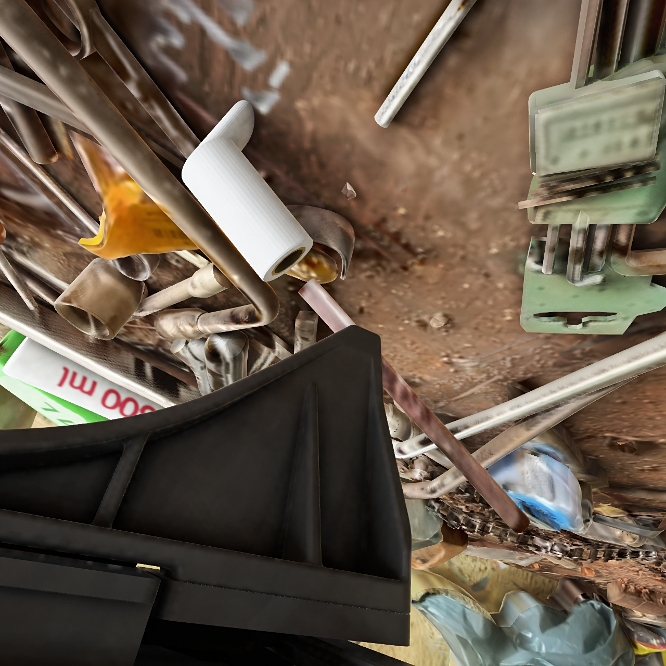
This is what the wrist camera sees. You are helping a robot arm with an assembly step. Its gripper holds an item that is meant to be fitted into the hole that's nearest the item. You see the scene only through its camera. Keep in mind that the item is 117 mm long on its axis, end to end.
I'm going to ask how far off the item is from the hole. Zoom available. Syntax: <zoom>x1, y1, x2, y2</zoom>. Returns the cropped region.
<zoom>240, 220, 390, 370</zoom>
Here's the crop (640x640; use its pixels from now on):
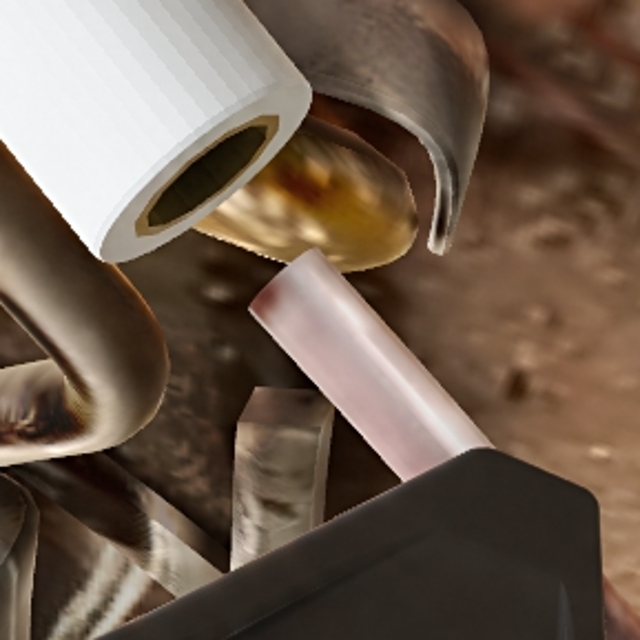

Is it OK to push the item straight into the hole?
Not yet. Swing the item's tail end 3° left, pivoting on its leading end. Shift the item 3.1 mm towards the camera. Then slide it straight in.
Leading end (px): (282, 278)
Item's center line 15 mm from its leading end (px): (399, 409)
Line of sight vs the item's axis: 82°
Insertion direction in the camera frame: [-0.63, -0.78, 0.03]
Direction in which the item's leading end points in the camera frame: [-0.67, -0.74, 0.00]
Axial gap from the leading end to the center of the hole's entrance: 10.1 mm
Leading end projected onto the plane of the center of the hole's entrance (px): (208, 186)
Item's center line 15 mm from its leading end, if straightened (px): (392, 415)
